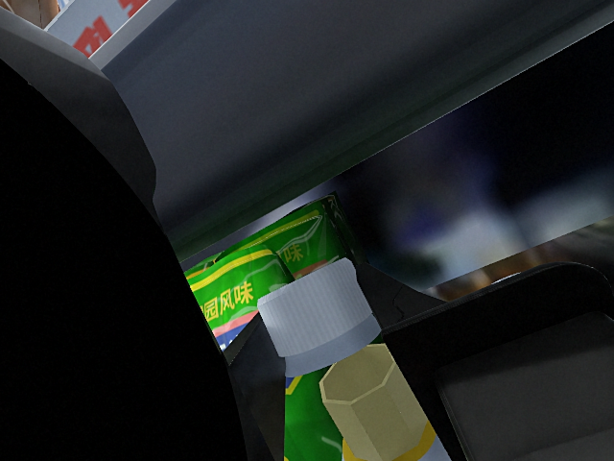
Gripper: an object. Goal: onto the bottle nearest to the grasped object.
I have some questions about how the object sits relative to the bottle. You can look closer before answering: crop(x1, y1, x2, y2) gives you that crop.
crop(240, 211, 490, 461)
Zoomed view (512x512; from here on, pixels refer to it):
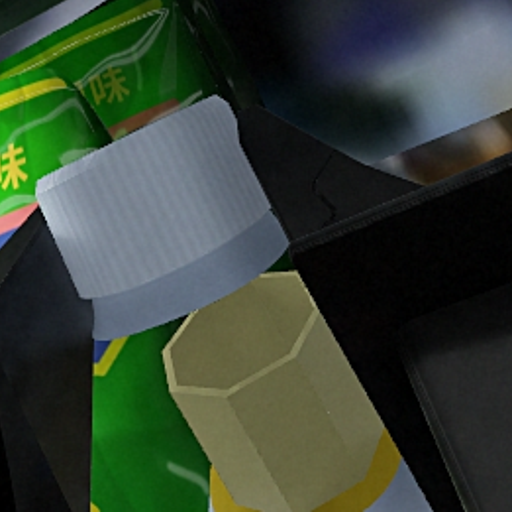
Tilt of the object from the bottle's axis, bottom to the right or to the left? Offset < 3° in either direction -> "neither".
Left
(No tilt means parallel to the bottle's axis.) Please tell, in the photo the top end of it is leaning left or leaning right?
right
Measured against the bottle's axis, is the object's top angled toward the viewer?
No
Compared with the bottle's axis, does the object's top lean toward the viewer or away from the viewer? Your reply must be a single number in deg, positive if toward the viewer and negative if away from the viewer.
-13
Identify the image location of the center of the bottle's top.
(239, 327)
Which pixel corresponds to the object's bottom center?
(194, 279)
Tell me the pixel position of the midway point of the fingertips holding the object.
(152, 180)
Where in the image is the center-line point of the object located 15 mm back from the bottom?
(155, 197)
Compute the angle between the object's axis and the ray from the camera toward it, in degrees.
78
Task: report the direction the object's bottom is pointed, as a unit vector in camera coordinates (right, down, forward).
[0.43, 0.89, -0.14]
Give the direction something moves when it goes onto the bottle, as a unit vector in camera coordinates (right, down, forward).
[0.49, 0.87, 0.10]
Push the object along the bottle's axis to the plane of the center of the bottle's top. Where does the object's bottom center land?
(225, 334)
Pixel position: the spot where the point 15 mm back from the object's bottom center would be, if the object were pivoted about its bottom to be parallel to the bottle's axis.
(151, 205)
